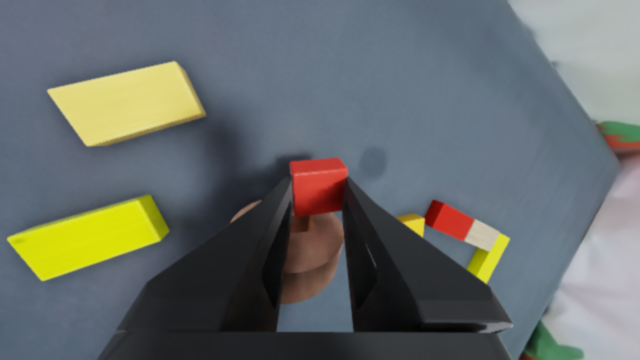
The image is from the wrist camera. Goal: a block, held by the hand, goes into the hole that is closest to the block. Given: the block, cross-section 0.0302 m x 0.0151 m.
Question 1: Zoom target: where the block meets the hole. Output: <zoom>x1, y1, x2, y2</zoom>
<zoom>250, 110, 420, 280</zoom>
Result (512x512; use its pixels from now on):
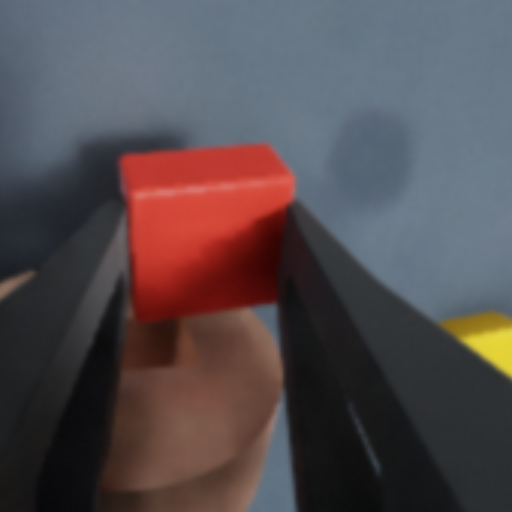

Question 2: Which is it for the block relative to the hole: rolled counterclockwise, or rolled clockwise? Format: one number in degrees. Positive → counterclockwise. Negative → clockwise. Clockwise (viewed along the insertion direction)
-2

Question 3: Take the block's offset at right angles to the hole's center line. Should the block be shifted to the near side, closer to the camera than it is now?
Yes

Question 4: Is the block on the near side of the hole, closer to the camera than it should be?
No

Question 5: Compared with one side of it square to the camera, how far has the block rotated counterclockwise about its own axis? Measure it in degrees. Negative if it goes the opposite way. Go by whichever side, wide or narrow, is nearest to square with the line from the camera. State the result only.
15

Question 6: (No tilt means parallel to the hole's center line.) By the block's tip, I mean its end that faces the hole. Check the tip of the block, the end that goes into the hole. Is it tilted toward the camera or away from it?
Away from it

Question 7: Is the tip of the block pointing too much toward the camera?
No

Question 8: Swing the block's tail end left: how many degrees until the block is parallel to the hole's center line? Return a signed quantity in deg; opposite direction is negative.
-6

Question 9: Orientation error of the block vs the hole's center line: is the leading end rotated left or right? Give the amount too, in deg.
right, 6°

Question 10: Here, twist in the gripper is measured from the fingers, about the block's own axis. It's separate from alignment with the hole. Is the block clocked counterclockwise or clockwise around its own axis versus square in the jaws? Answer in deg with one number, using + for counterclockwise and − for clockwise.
14

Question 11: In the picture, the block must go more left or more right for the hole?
More left

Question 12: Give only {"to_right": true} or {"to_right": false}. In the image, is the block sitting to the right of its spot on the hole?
{"to_right": true}

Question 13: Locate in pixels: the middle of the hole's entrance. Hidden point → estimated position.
(118, 343)

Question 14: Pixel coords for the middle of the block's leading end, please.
(201, 291)

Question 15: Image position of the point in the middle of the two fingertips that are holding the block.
(205, 221)

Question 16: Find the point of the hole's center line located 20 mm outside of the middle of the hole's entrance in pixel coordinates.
(124, 263)

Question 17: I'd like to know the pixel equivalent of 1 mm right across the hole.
4.7

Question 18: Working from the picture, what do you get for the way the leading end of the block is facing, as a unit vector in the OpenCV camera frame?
[-0.03, 0.85, 0.53]

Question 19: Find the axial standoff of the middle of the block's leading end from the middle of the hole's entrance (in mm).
14 mm

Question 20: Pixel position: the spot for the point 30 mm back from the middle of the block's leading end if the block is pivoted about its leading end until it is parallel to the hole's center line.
(222, 158)

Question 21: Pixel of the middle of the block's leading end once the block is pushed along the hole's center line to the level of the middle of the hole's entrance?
(193, 345)

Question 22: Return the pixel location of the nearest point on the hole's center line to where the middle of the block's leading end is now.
(122, 288)
